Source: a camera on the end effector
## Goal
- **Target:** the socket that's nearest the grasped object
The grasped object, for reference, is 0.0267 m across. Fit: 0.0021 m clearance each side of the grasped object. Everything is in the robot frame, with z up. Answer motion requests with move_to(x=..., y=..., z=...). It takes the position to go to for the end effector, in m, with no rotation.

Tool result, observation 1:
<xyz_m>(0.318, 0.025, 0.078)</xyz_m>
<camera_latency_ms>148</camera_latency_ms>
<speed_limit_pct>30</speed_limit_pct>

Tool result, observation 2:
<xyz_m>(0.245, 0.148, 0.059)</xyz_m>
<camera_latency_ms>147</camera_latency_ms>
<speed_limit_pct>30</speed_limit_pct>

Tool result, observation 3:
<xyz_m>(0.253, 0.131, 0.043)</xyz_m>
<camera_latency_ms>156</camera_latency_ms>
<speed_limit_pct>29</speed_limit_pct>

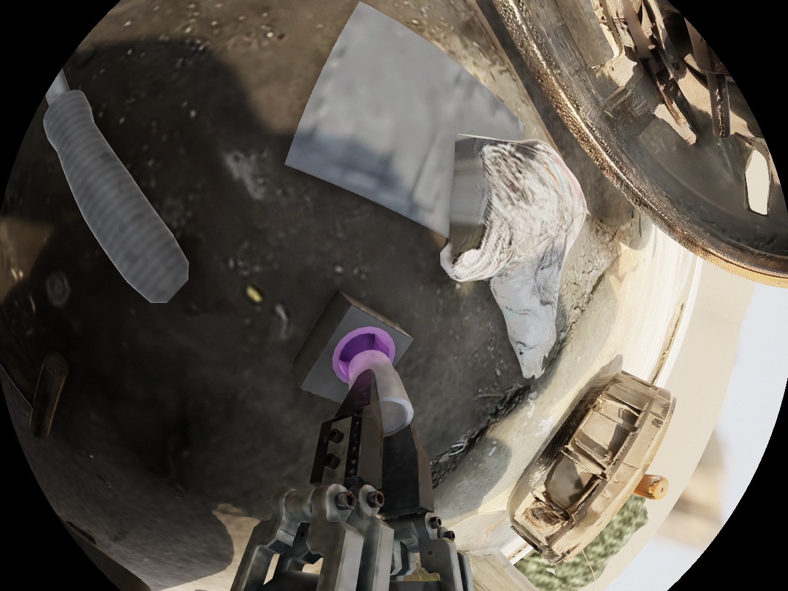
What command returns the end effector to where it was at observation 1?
move_to(x=0.318, y=0.025, z=0.078)
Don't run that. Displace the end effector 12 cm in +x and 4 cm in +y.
move_to(x=0.373, y=0.171, z=0.043)
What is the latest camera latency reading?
156 ms
